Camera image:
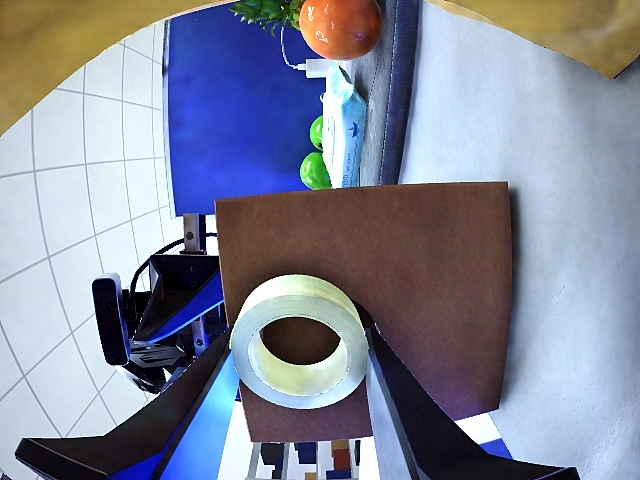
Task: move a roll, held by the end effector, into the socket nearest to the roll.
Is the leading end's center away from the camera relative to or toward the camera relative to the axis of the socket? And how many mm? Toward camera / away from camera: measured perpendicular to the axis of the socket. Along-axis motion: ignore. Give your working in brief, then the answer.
Leading end at [300, 331], socket at [320, 350]
Gap along the axis ≈ 4.4 mm
Pushed straight in, it lands at [300, 327]
Its miss has a component of 21.6 px toward the camera
Scale that way ≈ 2.37 px/mm
Offset = 21.6 / 2.37 = 9.1 mm
=> 9.1 mm toward

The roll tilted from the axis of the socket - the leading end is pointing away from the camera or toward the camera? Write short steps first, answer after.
If it were straight, the roll would be seen about 20° from end-on
It's seen about 30° from end-on
Its rear end leans 30 - 20 = 10° away from the camera, so its leading end points toward the camera
=> toward

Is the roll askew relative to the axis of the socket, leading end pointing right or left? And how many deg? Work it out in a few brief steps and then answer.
Leading end at [300, 331]
10 mm back along its center line: [298, 346]
If it were straight, that would be at [298, 341]
The difference has a component of 0.7 px right
At about 2.96 px/mm, that's 0.7 / 2.96 = 0.2 mm
Its rear end leans asin(0.2 / 10) = 1° that way, so its leading end points left
=> 1° left

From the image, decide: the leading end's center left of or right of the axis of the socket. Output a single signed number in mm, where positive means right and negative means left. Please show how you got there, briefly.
Leading end at [300, 331], socket at [320, 350]
Gap along the axis ≈ 4.4 mm
Pushed straight in, it lands at [300, 327]
Its miss has a component of 21.1 px left
Scale that way ≈ 2.59 px/mm
Offset = 21.1 / 2.59 = 8.1 mm
=> -8.1
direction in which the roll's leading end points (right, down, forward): [-0.02, -0.23, 0.97]
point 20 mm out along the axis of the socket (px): [320, 374]
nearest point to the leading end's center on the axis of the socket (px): [320, 355]
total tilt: 10°
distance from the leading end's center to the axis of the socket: 12.2 mm
